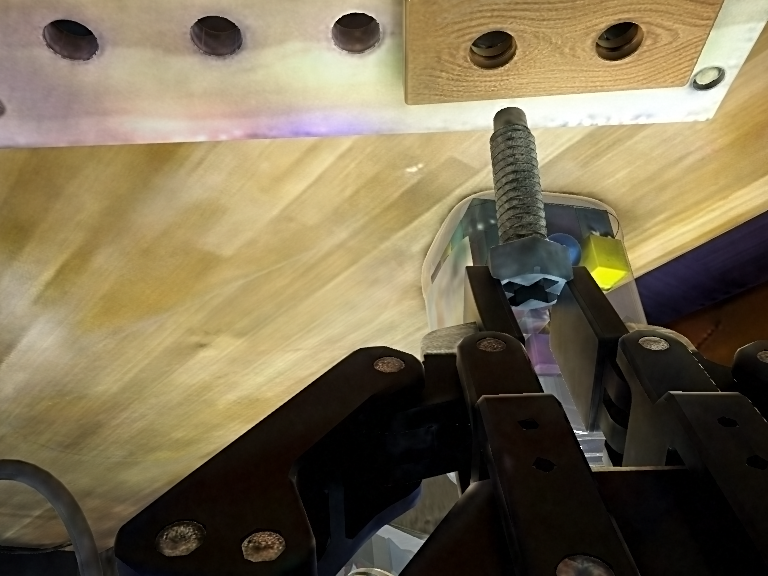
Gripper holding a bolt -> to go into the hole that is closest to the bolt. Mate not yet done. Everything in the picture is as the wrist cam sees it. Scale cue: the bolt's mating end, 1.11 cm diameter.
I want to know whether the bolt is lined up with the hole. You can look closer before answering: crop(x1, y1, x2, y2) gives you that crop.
crop(350, 0, 740, 390)
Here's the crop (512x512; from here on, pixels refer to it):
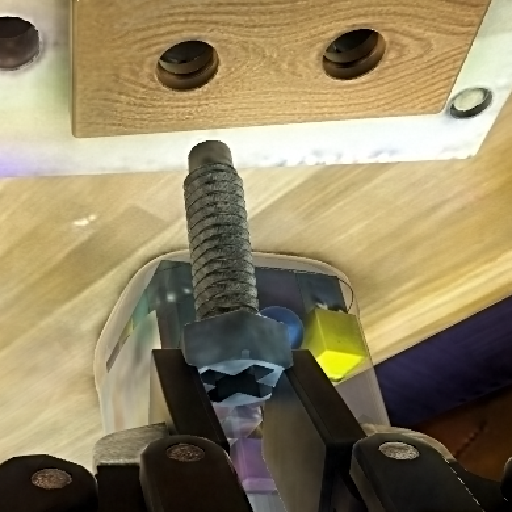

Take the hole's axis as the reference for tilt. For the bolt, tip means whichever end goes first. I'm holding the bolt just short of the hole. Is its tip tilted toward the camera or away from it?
Toward the camera.

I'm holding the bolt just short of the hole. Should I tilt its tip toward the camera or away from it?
Away from the camera.

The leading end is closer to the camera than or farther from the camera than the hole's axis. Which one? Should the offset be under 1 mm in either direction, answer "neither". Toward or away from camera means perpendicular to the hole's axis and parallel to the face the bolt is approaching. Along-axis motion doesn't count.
Closer

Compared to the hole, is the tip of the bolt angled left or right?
Right.

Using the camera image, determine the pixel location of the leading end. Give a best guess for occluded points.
x=209, y=152

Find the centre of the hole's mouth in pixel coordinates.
x=187, y=66

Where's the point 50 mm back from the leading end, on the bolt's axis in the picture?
x=234, y=380

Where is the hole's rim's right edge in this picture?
x=219, y=58

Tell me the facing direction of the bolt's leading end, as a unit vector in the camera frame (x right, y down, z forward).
[-0.01, -0.89, 0.45]

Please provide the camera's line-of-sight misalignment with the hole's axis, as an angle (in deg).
43°

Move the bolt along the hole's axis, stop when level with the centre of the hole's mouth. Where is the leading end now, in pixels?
x=186, y=47
